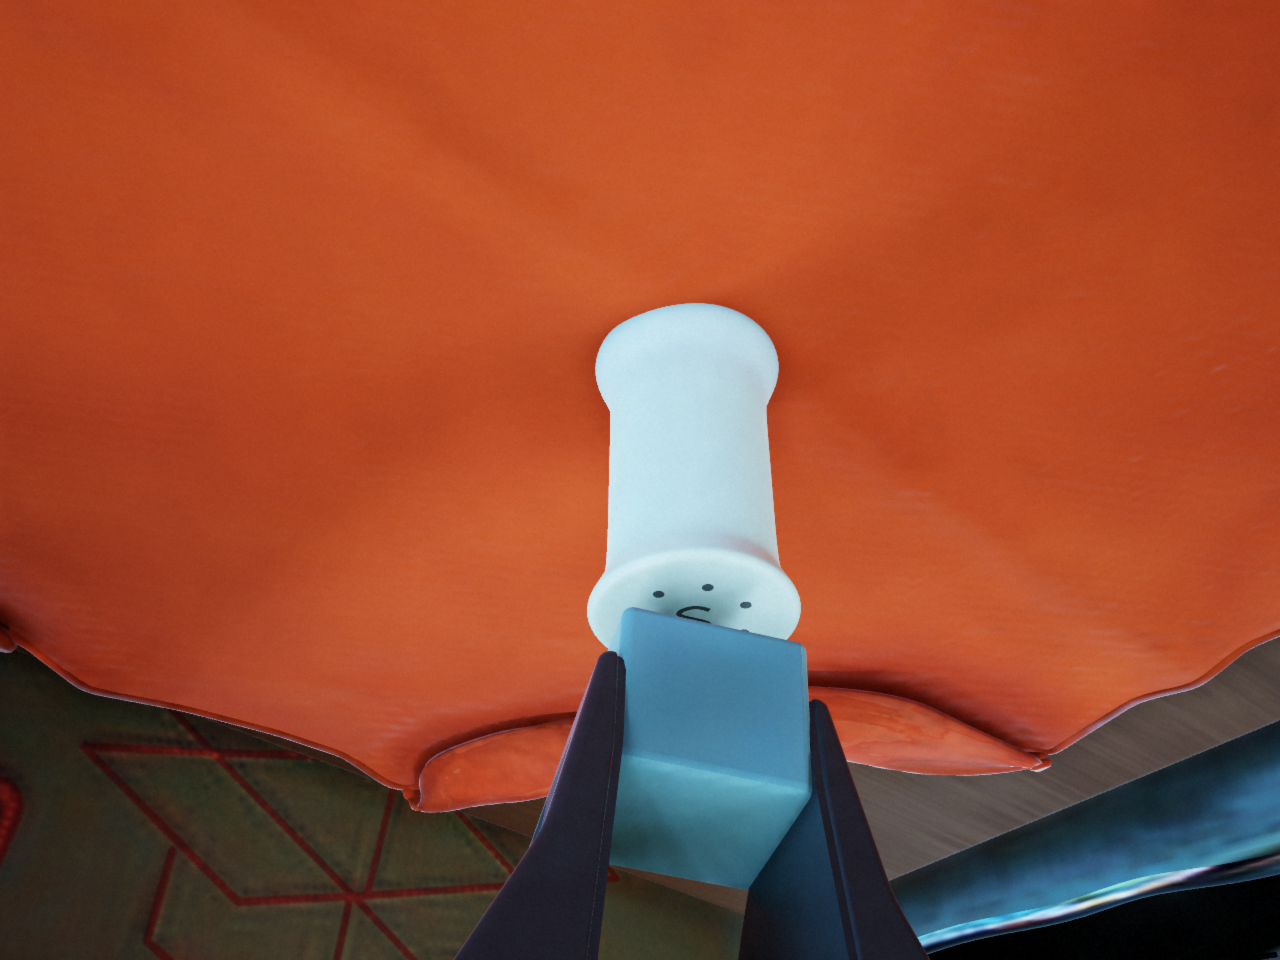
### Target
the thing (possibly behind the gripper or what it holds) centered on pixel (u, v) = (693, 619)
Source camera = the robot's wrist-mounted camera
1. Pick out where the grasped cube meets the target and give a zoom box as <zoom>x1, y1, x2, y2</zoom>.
<zoom>410, 430, 940, 960</zoom>
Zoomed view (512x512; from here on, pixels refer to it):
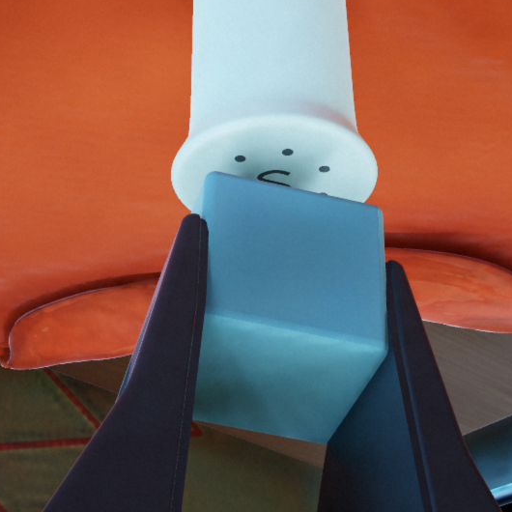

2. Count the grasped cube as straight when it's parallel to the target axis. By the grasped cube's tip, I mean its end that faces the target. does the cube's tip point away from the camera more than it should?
yes

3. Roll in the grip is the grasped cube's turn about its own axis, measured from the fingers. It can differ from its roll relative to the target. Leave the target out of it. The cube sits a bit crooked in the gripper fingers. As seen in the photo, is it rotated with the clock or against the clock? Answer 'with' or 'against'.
against

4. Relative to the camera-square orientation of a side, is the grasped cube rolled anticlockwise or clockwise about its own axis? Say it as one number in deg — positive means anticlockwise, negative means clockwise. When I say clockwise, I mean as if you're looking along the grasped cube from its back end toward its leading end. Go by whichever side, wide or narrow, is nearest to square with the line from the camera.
-15

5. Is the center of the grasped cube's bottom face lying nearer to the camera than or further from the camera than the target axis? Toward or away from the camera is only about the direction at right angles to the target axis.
Nearer

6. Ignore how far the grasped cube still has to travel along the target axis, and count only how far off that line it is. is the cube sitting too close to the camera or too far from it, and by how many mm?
too close to the camera, 2 mm

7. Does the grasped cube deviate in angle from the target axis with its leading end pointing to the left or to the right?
Right

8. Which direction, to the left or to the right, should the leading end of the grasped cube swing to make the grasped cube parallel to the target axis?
Left

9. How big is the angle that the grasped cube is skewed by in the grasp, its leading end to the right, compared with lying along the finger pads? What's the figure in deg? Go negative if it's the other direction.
0

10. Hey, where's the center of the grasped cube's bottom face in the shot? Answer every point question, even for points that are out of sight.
[272, 237]

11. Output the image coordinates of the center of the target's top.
[274, 183]

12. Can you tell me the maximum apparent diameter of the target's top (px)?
206 px

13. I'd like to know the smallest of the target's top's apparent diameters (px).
115 px

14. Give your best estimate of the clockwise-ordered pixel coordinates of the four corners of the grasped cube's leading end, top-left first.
[207, 164], [385, 203], [330, 303], [166, 270]

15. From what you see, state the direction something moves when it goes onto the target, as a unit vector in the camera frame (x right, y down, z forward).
[0.01, -0.77, 0.64]

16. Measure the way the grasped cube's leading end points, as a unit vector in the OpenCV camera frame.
[0.05, -0.68, 0.73]

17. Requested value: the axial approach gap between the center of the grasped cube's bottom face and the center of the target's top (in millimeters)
10 mm

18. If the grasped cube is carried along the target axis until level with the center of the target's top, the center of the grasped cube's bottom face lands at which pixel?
[270, 175]

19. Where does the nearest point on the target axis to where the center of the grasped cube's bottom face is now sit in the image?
[275, 245]

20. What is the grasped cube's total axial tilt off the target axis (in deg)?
8 degrees
